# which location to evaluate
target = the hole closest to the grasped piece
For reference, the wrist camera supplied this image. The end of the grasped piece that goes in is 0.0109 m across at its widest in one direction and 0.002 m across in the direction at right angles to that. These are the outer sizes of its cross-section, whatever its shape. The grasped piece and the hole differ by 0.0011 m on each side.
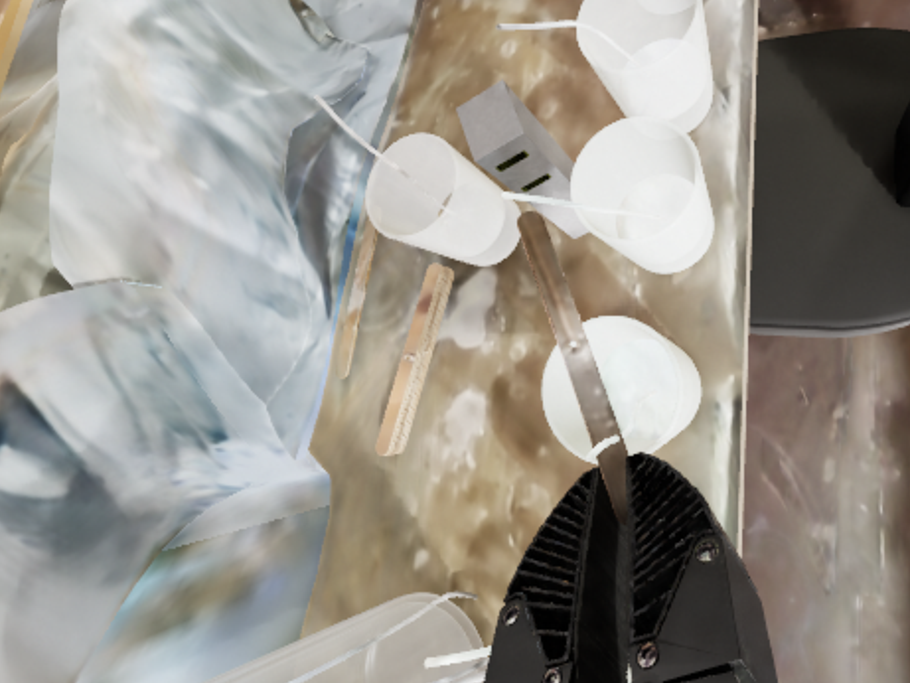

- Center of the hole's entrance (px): (512, 161)
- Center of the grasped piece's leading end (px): (526, 212)
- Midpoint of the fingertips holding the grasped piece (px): (629, 487)
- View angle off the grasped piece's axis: 59°
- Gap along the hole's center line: 0.0232 m
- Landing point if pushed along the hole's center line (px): (509, 165)
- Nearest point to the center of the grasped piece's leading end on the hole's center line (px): (529, 208)
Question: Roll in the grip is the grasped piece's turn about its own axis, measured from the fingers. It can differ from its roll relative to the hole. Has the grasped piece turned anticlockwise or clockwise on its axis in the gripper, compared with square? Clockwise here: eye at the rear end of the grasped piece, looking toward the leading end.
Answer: Clockwise
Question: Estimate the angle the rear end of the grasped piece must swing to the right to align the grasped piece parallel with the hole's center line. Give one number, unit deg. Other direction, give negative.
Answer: +1
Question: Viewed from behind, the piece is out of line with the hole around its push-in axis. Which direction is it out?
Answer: Clockwise
